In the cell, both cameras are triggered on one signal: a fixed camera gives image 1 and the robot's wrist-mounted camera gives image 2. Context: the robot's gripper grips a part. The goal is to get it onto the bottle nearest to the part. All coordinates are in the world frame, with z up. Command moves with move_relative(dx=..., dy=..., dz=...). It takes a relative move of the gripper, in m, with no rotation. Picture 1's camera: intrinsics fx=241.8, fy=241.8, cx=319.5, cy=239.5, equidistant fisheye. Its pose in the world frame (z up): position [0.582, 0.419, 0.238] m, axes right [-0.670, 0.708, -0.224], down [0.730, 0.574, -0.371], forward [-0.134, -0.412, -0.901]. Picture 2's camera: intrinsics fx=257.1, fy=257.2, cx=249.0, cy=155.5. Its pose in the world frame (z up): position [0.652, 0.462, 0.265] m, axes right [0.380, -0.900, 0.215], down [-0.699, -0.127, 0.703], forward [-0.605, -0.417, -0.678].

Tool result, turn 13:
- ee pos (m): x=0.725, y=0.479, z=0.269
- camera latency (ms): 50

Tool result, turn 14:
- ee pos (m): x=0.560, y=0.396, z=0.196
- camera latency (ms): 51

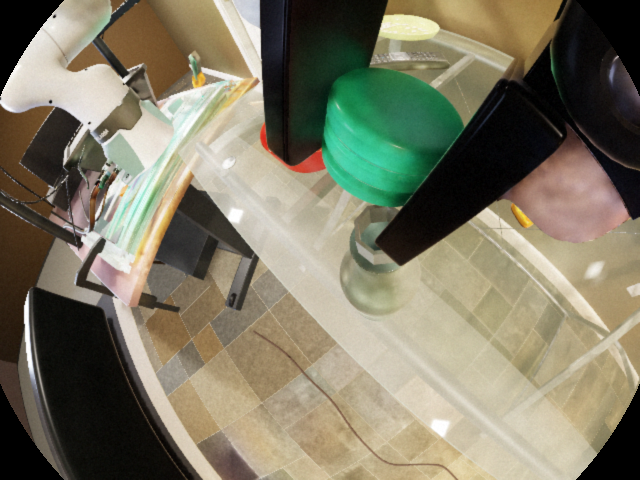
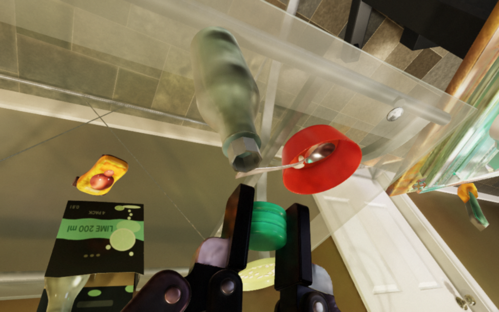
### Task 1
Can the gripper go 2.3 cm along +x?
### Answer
move_relative(dx=0.023, dy=0.000, dz=0.000)
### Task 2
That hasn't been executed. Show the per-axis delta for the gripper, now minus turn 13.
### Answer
x=-0.165, y=-0.083, z=-0.073
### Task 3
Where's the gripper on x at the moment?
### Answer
0.560 m
